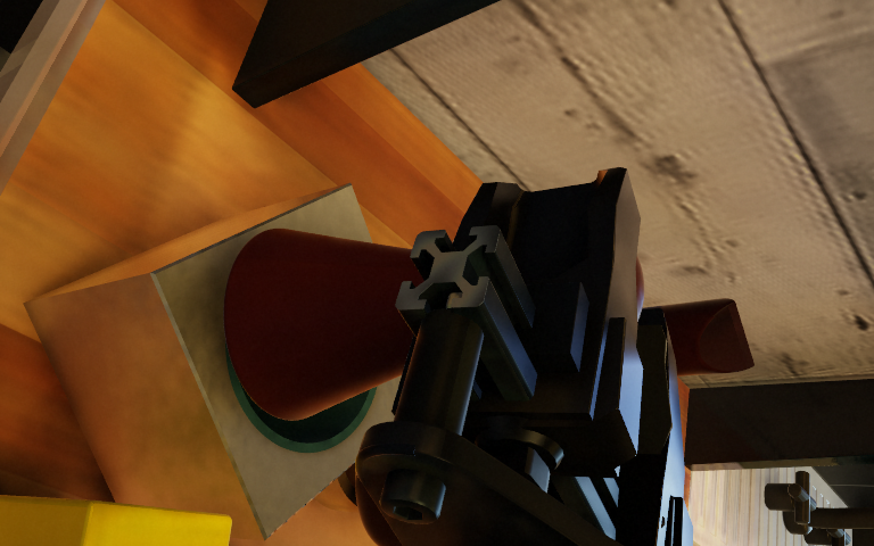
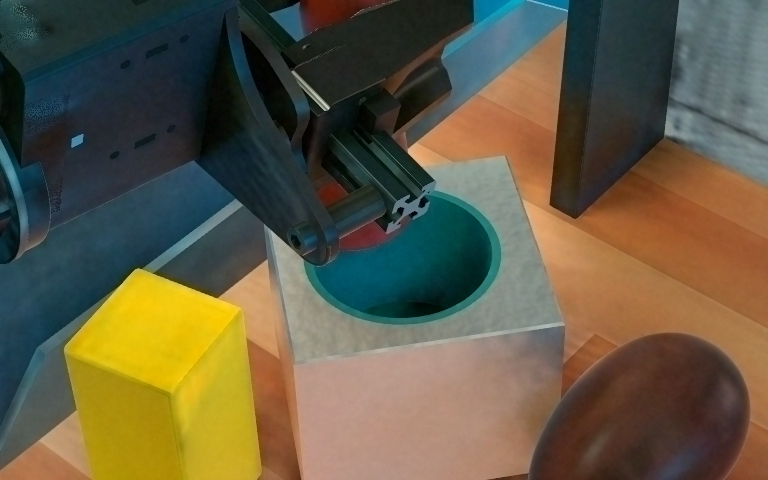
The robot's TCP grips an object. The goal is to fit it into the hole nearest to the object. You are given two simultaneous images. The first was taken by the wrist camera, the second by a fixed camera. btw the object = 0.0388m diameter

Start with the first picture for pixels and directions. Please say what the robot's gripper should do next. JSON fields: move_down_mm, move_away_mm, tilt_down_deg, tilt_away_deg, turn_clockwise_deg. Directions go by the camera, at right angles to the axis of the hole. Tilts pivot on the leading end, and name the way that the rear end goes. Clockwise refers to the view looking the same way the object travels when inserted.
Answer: {"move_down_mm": 5.6, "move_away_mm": 17.1, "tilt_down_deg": -1, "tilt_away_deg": -11, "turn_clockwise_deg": 0}
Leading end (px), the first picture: (286, 323)
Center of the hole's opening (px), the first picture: (310, 346)
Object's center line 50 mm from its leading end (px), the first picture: (515, 294)
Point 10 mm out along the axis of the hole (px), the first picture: (341, 343)
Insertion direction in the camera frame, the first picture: [-0.78, 0.14, 0.61]
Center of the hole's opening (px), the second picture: (402, 253)
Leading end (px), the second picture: (333, 193)
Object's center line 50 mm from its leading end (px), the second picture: (367, 31)
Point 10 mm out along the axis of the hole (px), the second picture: (401, 222)
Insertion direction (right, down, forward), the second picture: [0.03, 0.72, 0.69]
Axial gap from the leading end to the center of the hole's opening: 12.2 mm
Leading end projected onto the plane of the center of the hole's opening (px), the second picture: (335, 230)
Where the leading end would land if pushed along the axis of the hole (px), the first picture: (248, 329)
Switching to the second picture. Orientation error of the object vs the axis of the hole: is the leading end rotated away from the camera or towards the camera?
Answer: Away
